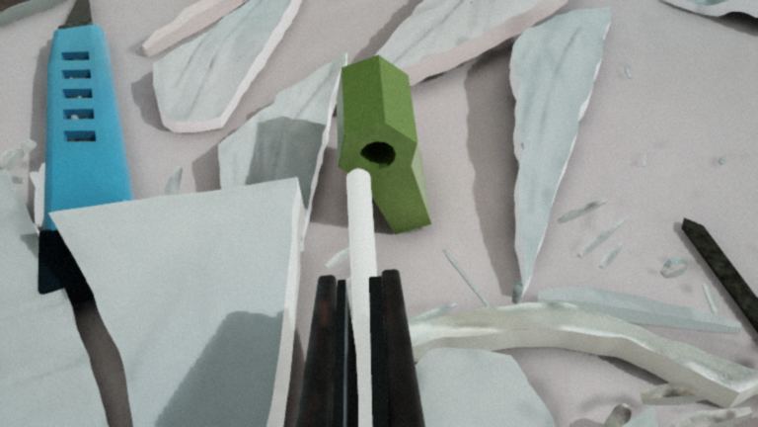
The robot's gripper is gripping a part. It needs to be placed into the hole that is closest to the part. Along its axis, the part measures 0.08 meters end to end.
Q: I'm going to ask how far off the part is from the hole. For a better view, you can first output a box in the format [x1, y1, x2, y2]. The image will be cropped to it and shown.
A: [280, 120, 420, 260]
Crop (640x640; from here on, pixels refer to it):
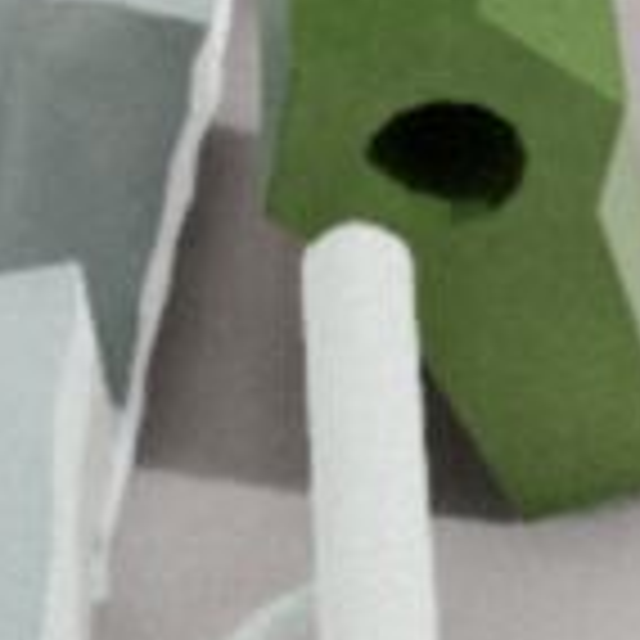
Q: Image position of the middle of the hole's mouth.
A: (445, 164)
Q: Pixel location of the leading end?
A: (355, 240)
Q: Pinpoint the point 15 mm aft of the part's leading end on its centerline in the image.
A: (366, 438)
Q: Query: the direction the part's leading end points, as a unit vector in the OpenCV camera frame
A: [-0.06, -0.84, 0.53]
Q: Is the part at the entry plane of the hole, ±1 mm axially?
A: No
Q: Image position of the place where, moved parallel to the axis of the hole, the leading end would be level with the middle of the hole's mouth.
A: (352, 182)
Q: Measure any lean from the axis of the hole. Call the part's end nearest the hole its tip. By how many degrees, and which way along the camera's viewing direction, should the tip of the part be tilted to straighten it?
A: 13° away from the camera
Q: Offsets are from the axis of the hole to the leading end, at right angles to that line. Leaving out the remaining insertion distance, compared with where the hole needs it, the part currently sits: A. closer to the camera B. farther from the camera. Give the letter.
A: B
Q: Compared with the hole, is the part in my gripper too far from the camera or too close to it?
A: It's too far from the camera.
